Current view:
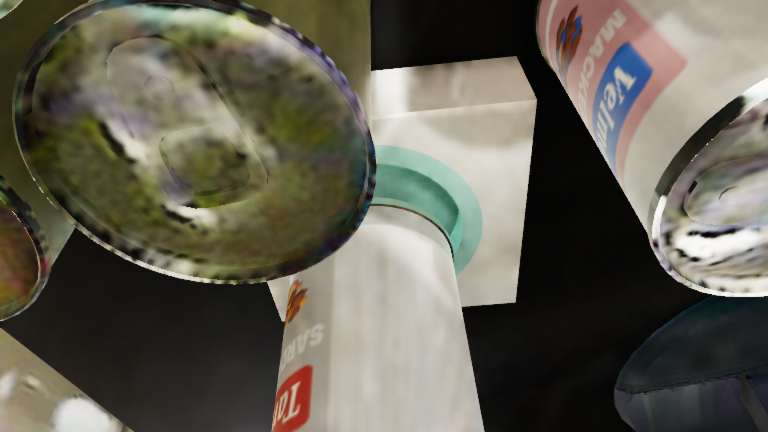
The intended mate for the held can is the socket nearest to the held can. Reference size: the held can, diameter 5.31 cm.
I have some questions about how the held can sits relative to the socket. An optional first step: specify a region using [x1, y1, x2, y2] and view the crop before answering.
[170, 2, 600, 432]
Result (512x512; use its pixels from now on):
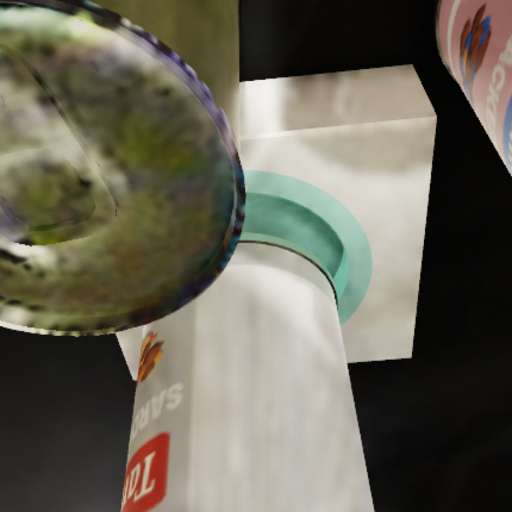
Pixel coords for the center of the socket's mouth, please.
(242, 278)
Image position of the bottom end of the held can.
(241, 305)
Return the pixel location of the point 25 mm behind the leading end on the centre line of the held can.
(243, 379)
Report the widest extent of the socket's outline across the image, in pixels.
213
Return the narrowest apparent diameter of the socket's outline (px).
154
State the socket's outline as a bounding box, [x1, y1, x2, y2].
[135, 192, 348, 346]
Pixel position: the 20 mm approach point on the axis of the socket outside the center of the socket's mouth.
(243, 332)
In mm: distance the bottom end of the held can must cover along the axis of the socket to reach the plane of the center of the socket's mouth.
5.4 mm
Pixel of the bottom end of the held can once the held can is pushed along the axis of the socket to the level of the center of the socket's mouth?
(241, 292)
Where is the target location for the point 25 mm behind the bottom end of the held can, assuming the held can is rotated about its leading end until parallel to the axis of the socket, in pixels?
(241, 378)
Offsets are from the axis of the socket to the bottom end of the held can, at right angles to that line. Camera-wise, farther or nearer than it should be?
Farther
